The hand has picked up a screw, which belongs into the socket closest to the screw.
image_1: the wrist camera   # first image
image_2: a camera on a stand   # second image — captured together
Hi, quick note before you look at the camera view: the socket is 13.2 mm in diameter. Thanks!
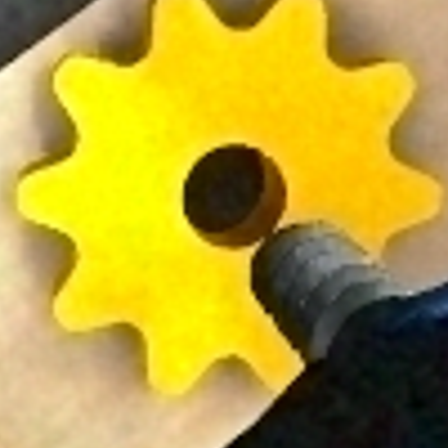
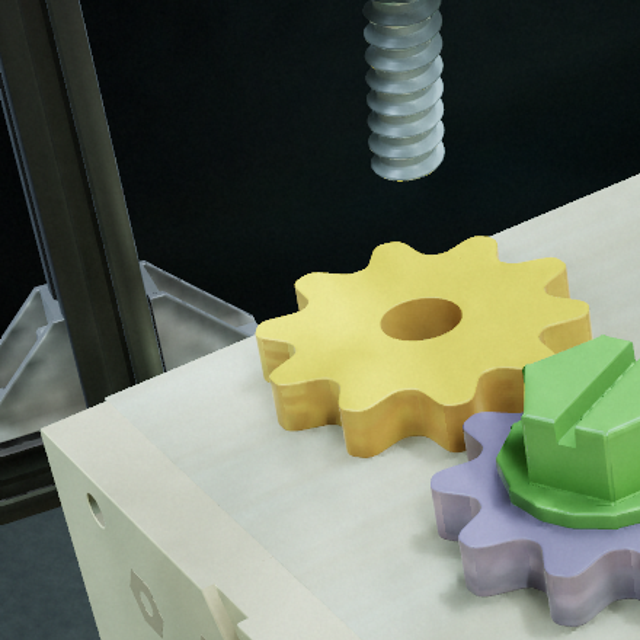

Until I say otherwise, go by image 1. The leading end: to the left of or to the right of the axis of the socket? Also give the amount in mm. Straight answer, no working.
right, 1.8 mm
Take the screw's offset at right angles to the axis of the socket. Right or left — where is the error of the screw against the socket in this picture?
Right
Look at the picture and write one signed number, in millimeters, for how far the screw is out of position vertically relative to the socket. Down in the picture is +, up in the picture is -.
+2.8 mm
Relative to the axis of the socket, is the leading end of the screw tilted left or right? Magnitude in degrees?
left, 7°
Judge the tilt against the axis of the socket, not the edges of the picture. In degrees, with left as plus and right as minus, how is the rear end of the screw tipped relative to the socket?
-7°
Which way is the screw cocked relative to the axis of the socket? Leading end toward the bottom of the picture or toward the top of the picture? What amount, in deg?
up, 9°
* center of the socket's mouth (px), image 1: [234, 197]
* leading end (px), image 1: [296, 269]
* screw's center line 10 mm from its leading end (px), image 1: [329, 306]
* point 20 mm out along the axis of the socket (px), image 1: [263, 226]
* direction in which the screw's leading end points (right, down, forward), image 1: [-0.25, -0.35, 0.90]
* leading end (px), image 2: [405, 165]
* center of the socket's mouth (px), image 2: [421, 318]
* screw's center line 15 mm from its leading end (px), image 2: [403, 86]
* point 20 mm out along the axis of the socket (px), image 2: [404, 210]
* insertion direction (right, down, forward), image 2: [0.11, 0.85, 0.52]
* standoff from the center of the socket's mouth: 29.3 mm
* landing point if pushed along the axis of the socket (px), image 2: [430, 326]
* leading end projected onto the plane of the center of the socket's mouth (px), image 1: [248, 218]
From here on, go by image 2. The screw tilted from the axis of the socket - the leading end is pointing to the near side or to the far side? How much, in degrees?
far side, 10°
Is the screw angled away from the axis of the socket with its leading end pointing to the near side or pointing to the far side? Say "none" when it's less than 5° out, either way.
far side
